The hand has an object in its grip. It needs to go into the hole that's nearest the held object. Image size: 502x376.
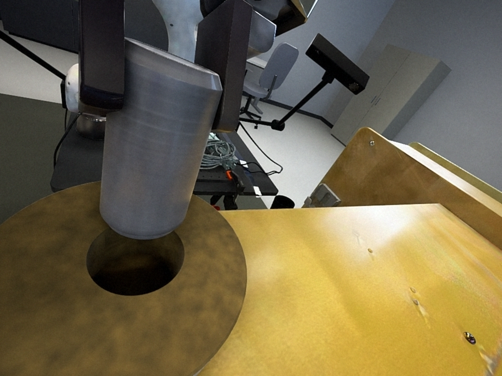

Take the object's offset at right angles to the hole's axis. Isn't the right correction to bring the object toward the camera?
Yes

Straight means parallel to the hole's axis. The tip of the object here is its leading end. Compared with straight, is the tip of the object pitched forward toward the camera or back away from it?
The tip is pitched forward toward the camera.

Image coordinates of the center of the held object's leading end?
(144, 216)

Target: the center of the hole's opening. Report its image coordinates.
(140, 252)

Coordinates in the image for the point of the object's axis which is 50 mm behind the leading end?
(172, 72)

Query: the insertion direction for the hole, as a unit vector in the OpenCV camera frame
[-0.38, 0.75, 0.55]

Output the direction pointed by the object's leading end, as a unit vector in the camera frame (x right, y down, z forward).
[-0.36, 0.83, 0.43]

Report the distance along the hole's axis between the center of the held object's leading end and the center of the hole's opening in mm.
3 mm

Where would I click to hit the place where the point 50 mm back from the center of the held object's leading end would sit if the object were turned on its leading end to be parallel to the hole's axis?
(169, 77)

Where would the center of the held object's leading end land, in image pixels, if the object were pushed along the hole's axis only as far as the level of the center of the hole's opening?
(143, 221)
